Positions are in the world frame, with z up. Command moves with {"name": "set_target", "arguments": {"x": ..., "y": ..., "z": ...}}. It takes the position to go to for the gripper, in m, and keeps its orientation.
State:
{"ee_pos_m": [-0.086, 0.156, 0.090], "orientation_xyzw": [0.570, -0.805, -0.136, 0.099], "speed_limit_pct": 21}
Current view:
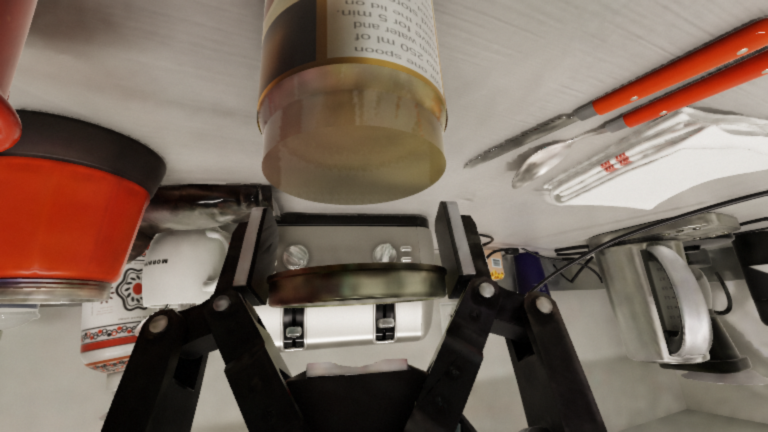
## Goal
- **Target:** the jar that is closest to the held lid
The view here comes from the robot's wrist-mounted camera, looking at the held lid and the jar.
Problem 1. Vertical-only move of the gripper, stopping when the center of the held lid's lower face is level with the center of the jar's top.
{"name": "set_target", "arguments": {"x": -0.086, "y": 0.156, "z": 0.056}}
